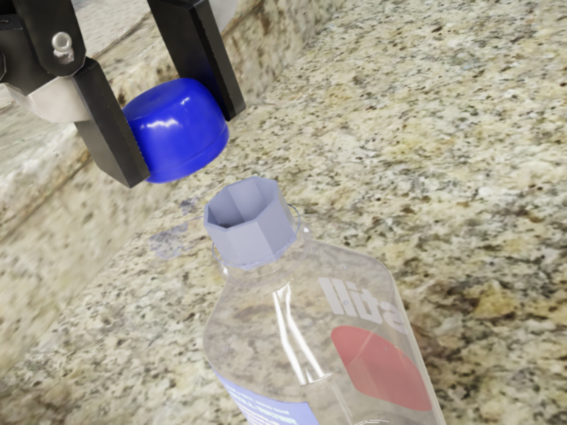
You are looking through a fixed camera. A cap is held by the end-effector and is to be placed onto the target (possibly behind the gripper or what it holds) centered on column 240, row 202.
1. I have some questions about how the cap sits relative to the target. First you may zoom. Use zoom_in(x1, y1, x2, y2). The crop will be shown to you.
zoom_in(100, 60, 330, 290)
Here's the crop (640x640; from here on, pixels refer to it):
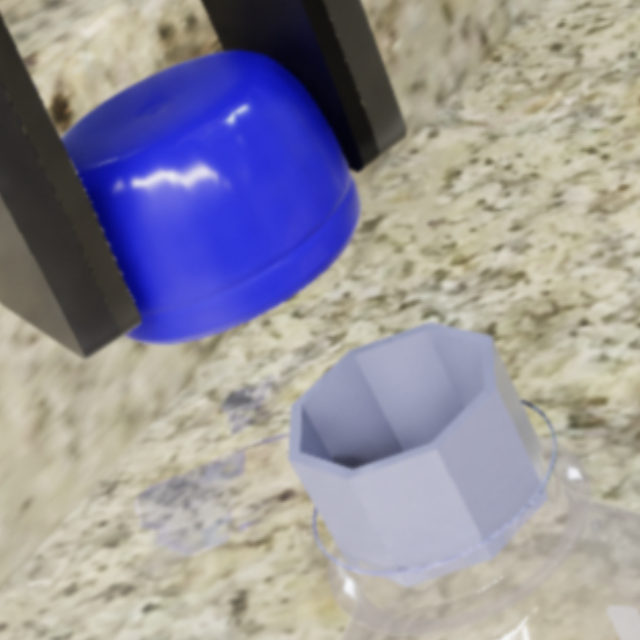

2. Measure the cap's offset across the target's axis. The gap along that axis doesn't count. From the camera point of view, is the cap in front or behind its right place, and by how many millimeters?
Behind, 12 mm

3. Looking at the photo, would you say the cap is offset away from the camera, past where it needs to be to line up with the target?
Yes

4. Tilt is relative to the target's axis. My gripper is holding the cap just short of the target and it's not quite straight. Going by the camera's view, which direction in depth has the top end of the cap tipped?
Away from the camera

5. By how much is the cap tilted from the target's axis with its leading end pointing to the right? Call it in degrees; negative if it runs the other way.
0.5

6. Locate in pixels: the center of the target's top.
[390, 396]

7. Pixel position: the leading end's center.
[239, 266]

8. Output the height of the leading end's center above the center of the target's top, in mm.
17

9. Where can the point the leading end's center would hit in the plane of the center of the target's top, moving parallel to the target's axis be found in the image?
[300, 379]
